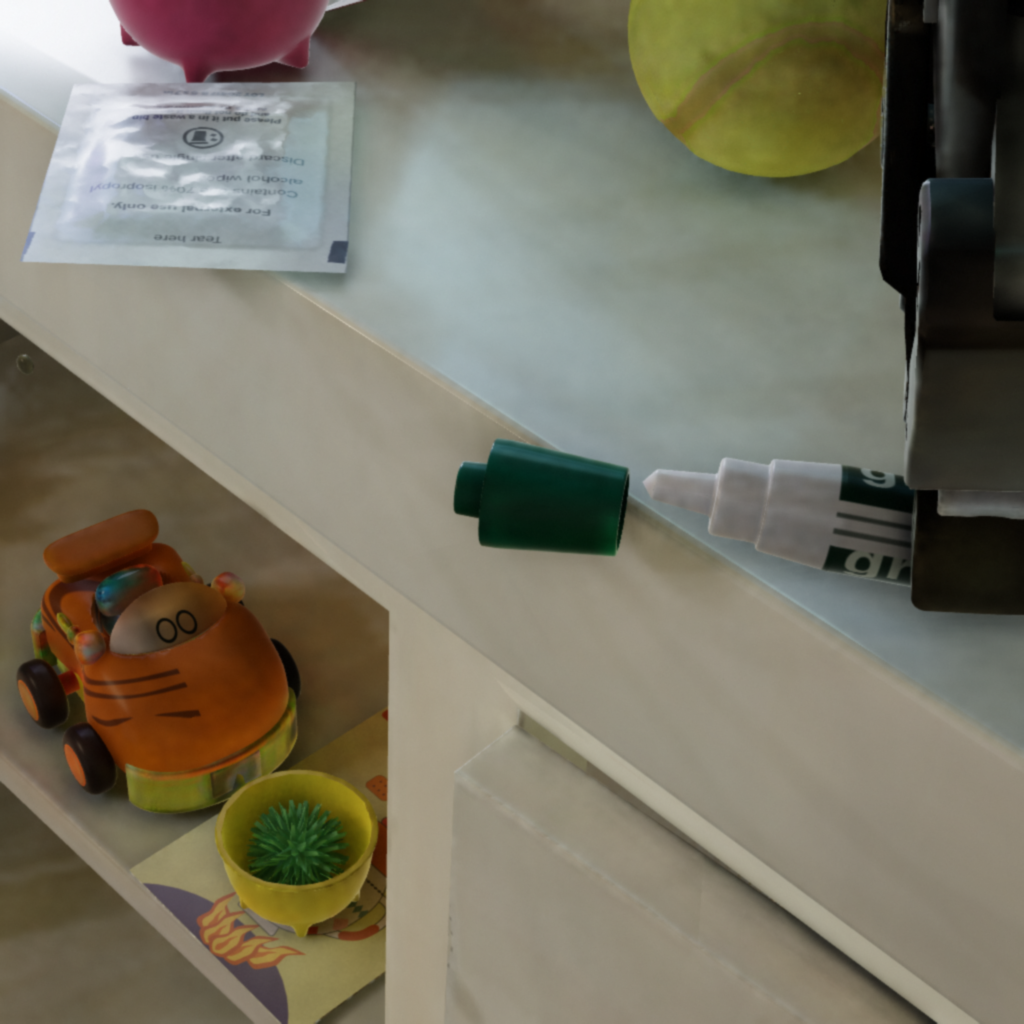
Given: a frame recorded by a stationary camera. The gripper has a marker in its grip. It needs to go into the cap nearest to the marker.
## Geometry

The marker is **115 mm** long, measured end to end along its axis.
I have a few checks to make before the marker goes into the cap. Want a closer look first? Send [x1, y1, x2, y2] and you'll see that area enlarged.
[540, 330, 840, 630]
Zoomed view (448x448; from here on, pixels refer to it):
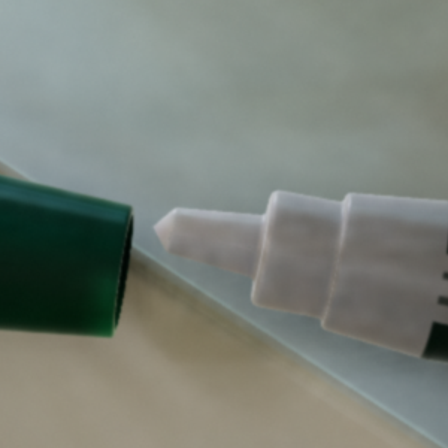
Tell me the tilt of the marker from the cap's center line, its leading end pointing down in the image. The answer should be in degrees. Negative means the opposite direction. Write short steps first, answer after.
Leading end at (153, 226)
20 mm back along its center line: (333, 260)
If it were straight, that would be at (335, 254)
The difference has a component of 6.5 px down in the image
At about 9.19 px/mm, that's 6.5 / 9.19 = 0.7 mm
Its back end leans asin(0.7 / 20) = 2° that way, so its leading end points up in the image
Answer: -2
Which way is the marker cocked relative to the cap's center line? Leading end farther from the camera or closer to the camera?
closer
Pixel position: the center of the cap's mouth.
(123, 272)
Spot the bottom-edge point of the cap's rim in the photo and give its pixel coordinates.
(114, 330)
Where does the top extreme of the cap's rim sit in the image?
(132, 214)
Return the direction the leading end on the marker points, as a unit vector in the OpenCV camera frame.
[-0.98, -0.19, 0.06]
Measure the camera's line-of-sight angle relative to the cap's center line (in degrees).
86 degrees
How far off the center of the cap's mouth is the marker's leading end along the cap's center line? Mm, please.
2.9 mm
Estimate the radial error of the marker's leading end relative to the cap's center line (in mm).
10.0 mm
